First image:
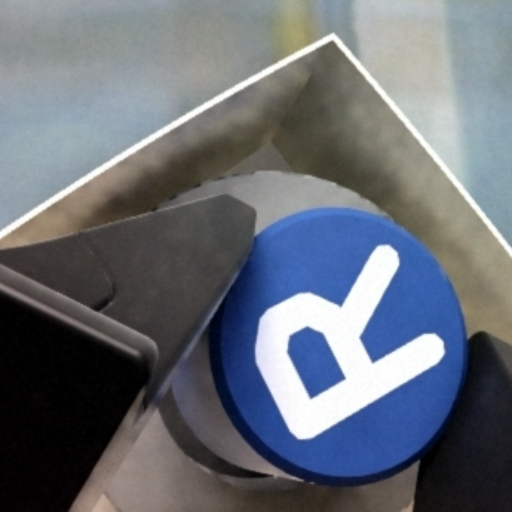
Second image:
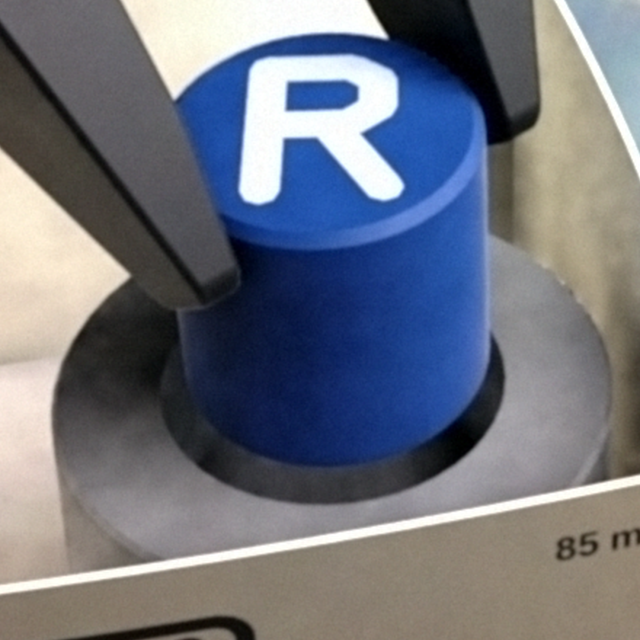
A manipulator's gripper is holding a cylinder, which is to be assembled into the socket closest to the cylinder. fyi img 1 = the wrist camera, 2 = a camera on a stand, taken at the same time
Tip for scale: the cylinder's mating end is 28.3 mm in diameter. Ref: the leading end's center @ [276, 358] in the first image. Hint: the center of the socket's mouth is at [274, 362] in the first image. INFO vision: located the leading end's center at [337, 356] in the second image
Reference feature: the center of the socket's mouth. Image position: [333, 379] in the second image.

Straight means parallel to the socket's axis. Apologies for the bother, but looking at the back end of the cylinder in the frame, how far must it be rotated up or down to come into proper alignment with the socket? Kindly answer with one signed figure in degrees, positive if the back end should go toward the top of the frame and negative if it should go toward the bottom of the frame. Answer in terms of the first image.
-2°
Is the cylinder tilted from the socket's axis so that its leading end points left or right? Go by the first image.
Left
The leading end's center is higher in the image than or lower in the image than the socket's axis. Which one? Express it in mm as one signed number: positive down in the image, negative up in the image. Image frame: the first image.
-0.4
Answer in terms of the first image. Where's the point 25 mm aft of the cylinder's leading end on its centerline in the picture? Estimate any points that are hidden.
[333, 344]
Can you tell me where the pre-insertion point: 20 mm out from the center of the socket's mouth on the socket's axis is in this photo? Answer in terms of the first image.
[302, 358]
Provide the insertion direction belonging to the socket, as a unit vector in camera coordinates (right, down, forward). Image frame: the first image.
[-0.25, 0.24, 0.94]
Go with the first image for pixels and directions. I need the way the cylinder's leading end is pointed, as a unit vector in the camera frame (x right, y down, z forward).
[-0.33, 0.26, 0.91]
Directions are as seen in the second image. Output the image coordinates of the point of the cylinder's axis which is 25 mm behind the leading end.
[323, 157]
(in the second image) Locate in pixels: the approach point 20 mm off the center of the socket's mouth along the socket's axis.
[325, 211]
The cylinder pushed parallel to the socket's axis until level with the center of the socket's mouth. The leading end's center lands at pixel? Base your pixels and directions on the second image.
[338, 378]
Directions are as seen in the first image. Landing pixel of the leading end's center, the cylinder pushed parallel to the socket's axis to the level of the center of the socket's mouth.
[272, 359]
